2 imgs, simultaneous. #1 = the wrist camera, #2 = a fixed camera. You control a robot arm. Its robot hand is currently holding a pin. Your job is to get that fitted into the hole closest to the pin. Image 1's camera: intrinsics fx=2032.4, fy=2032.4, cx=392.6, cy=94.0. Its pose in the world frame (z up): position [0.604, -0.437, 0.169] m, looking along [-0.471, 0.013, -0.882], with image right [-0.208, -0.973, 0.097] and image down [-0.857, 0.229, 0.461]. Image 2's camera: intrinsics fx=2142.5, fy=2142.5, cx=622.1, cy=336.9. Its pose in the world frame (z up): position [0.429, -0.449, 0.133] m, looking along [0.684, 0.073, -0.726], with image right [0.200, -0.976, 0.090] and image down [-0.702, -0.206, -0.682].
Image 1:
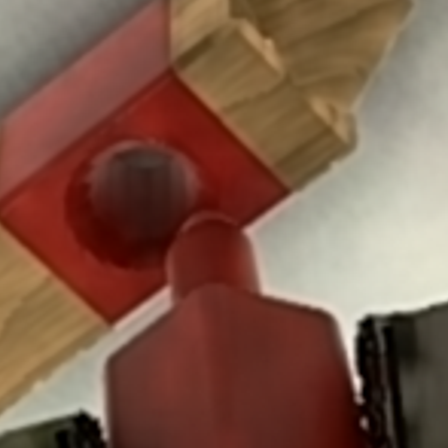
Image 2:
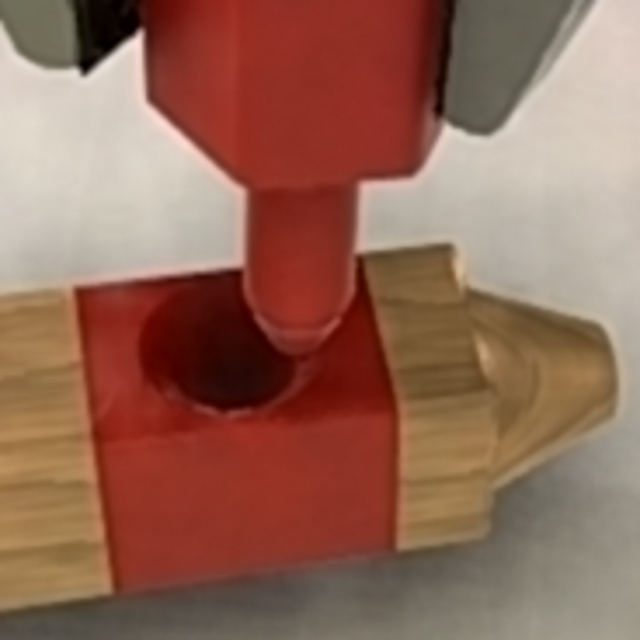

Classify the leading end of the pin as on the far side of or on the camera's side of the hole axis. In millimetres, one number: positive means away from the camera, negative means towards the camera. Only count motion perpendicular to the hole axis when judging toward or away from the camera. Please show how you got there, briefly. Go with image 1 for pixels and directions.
Image 1: leading end at (206, 225), hole at (142, 204)
Image 2: leading end at (296, 339), hole at (232, 343)
Let g be the gap along the axis, d the offset away from image 1's camera, and s the offset to the right in image 1
s ≈ 5.1 mm
In image 1 it looks 1.6 mm out along the axis: 0.51 g + 0.86 d - 0.03 s = 1.6
In image 2 it looks 0.0 mm out along the axis: 0.68 g - 0.59 d - 0.43 s = 0.0
Solving: g = 3.3 mm, d = 0.1 mm
Answer: 0.1
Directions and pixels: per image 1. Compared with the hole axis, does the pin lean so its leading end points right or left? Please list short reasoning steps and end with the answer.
Leading end at (206, 225)
20 mm back along its center line: (227, 369)
If it were straight, that would be at (210, 368)
The difference has a component of 17.3 px right
At about 13.89 px/mm, that's 17.3 / 13.89 = 1.2 mm
Its rear end leans asin(1.2 / 20) = 3° that way, so its leading end points left
Answer: left
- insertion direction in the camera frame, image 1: [-0.10, -0.46, 0.88]
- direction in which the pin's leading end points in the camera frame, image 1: [-0.16, -0.46, 0.87]
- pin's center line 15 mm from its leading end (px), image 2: (303, 178)
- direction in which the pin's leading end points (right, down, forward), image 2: [-0.14, 0.65, 0.74]
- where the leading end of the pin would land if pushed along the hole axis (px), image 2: (297, 372)
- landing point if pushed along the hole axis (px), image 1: (205, 204)
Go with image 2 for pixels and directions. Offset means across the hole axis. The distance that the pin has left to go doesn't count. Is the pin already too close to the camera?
Yes
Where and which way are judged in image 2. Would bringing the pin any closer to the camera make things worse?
Yes
